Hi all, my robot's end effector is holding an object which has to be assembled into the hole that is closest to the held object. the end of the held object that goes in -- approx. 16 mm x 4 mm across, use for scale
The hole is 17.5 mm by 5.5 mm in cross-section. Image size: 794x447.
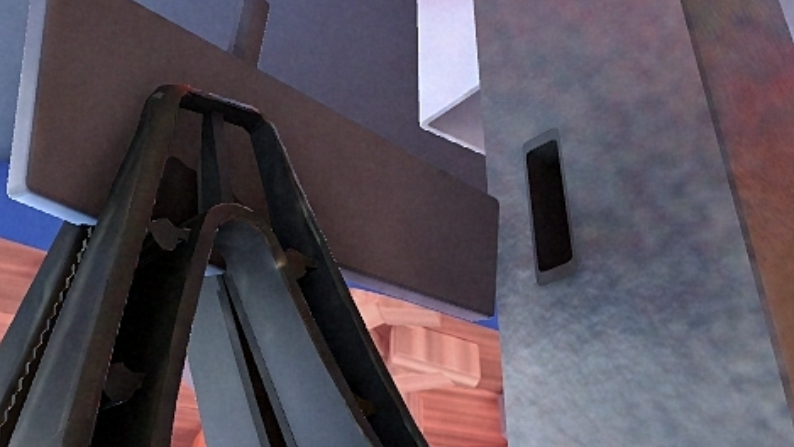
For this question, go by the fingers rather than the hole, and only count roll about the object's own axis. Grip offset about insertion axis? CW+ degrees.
+10°

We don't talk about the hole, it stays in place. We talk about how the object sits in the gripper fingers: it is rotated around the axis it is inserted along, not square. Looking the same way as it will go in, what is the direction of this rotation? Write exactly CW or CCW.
CW

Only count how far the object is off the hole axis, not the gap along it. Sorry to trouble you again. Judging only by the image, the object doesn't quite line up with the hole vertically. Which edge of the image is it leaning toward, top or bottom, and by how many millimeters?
Bottom, 9.8 mm

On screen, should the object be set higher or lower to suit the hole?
higher

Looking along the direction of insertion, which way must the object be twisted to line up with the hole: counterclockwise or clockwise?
counterclockwise

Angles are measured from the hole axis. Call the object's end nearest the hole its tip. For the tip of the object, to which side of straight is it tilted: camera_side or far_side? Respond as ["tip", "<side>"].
["tip", "far_side"]

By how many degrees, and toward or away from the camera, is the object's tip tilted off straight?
3 degrees, away from the camera.

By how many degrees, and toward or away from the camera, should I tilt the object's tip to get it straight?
3 degrees, toward the camera.
